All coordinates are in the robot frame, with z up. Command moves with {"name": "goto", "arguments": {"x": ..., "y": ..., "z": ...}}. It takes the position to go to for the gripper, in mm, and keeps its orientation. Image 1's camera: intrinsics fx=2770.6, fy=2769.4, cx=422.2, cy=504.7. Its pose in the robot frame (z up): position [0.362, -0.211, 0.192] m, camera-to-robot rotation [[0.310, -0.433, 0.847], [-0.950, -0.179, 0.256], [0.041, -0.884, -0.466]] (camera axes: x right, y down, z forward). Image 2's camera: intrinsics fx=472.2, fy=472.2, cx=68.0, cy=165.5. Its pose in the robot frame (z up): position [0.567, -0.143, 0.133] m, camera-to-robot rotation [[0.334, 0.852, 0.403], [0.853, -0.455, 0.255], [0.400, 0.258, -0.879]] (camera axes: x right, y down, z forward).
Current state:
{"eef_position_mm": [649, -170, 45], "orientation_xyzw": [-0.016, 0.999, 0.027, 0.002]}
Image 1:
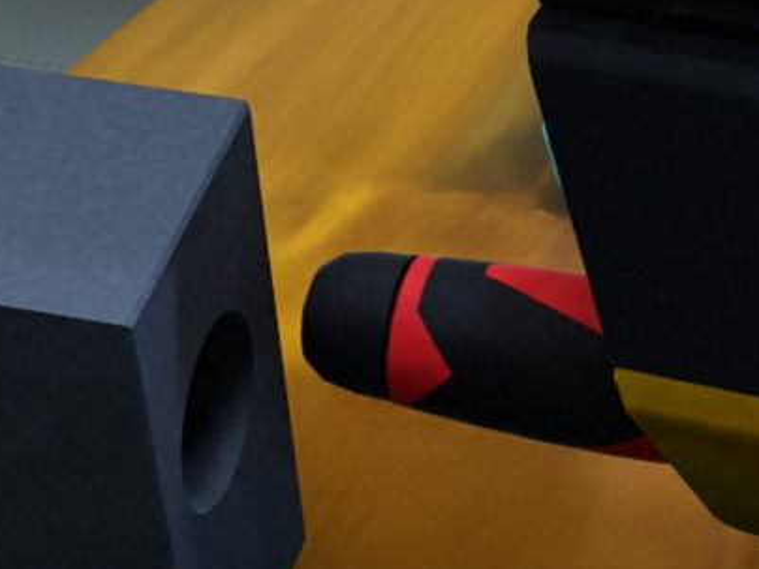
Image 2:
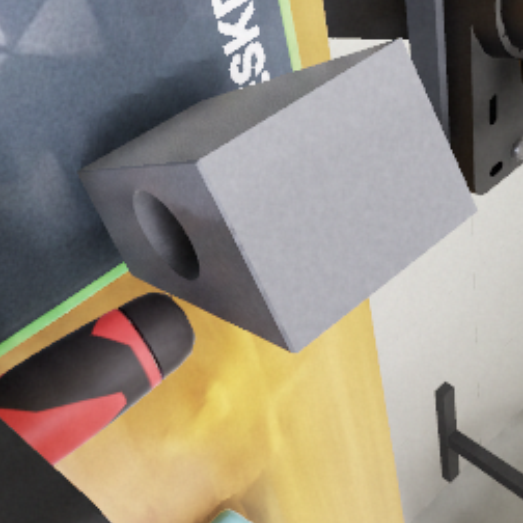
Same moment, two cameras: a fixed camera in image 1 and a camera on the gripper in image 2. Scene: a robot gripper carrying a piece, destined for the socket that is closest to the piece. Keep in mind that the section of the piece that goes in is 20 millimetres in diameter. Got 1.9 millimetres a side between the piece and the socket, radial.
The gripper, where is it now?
[649, -170, 45]

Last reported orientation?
[-0.016, 0.999, 0.027, 0.002]

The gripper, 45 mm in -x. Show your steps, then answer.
Now at [649, -170, 45]
Move by [-45, 0, 0]
x: 649 - 45 = 604
y: -170 + 0 = -170
z: 45 + 0 = 45
Final answer: {"name": "goto", "arguments": {"x": 604, "y": -170, "z": 45}}
